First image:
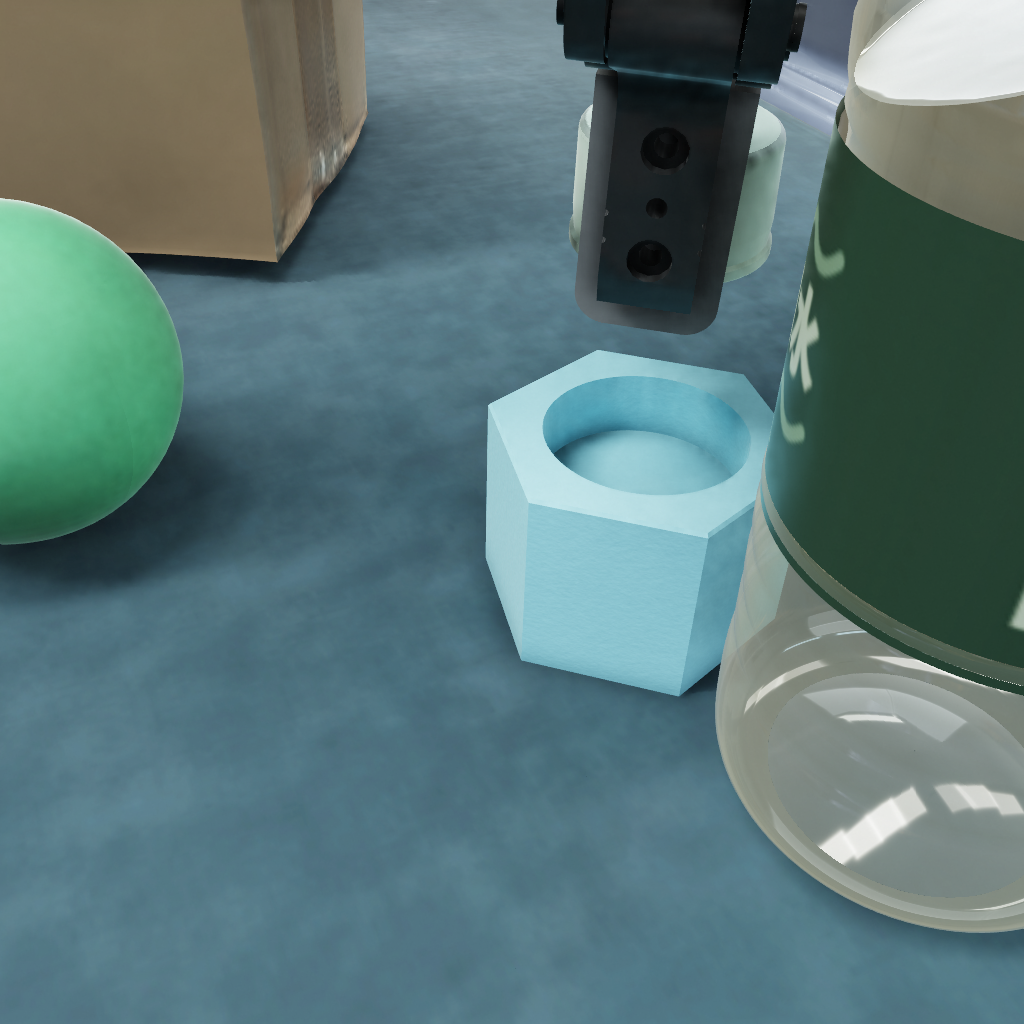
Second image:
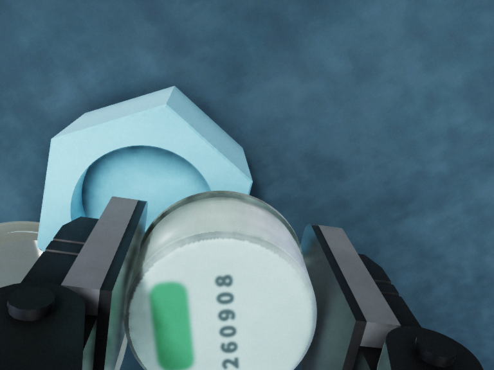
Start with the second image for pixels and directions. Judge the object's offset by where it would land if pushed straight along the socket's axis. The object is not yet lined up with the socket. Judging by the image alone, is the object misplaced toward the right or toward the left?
Toward the right
